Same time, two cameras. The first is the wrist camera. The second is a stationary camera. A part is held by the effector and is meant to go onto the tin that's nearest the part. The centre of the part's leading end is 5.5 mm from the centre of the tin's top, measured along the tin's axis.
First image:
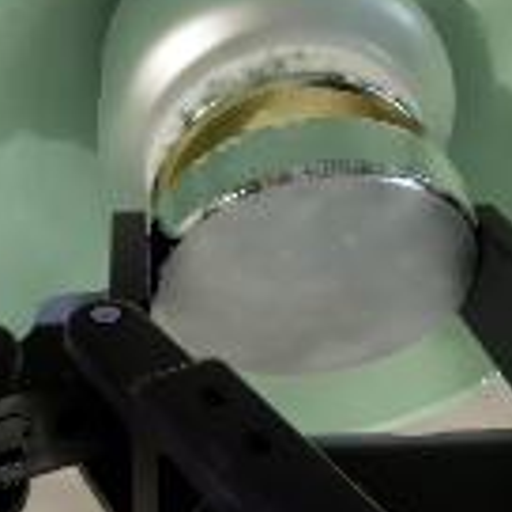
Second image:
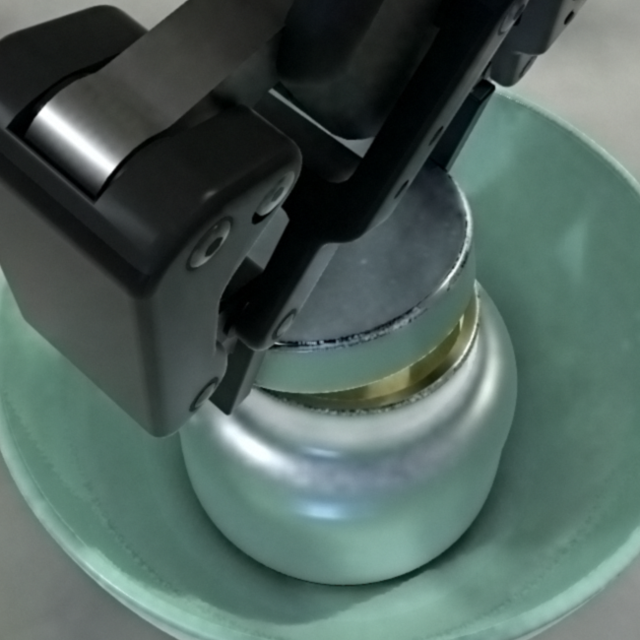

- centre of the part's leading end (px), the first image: (305, 235)
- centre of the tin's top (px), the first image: (295, 200)
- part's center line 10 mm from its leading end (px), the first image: (313, 275)
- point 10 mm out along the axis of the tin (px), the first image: (304, 231)
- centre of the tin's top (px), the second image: (345, 292)
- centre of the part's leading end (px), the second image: (324, 271)
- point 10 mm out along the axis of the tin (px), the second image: (346, 264)
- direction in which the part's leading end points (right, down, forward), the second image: [0.14, 0.76, 0.63]
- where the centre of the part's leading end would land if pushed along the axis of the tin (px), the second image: (323, 286)
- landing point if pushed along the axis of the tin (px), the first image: (300, 218)

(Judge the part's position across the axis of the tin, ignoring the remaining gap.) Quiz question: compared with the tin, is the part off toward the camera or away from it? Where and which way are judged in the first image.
Away from it

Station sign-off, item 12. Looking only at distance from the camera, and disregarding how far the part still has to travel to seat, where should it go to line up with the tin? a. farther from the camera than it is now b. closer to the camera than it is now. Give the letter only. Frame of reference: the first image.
b

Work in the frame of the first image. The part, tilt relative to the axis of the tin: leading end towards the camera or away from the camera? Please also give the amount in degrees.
towards, 10 deg

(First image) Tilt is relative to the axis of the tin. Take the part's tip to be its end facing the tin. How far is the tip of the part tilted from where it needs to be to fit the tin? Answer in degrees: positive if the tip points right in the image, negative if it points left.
+4°

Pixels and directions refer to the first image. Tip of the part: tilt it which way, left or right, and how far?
4° to the left
